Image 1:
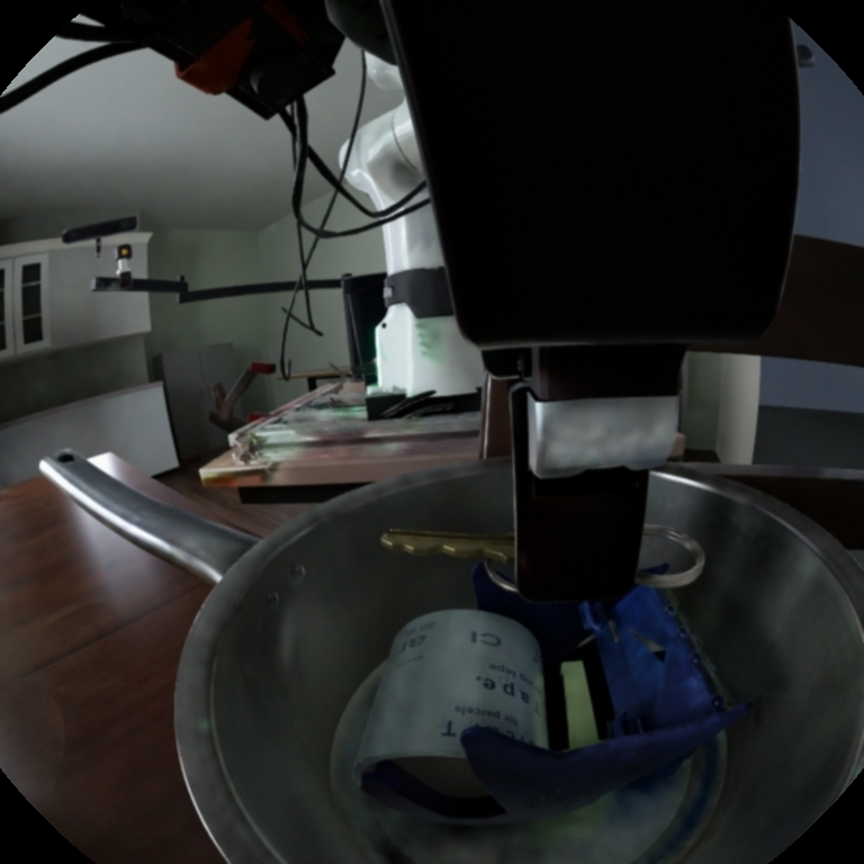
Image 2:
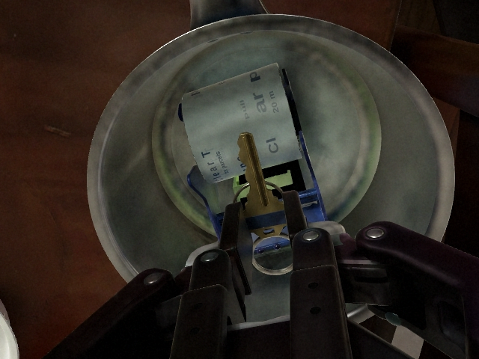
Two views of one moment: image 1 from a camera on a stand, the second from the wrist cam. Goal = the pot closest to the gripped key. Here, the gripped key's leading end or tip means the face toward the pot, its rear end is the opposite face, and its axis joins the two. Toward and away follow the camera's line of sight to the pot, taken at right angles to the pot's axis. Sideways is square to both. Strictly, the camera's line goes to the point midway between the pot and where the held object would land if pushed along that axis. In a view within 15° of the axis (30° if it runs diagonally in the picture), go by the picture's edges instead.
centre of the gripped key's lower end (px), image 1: (598, 563)
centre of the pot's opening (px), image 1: (554, 566)
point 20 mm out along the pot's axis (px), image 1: (558, 479)
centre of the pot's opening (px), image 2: (266, 207)
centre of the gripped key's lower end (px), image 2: (268, 228)
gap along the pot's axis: 1 mm
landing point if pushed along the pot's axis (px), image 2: (268, 226)
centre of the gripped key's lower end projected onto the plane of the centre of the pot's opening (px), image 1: (598, 568)
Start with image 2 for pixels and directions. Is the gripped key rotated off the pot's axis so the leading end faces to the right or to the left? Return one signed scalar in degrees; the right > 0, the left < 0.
-1
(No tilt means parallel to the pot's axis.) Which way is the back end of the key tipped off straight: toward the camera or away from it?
The back end is tipped away from the camera.
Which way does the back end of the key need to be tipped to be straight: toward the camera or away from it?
The back end needs to be tipped toward the camera.
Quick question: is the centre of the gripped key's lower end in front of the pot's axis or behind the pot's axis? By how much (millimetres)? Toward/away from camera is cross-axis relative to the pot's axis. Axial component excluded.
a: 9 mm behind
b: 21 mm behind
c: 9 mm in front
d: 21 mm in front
a
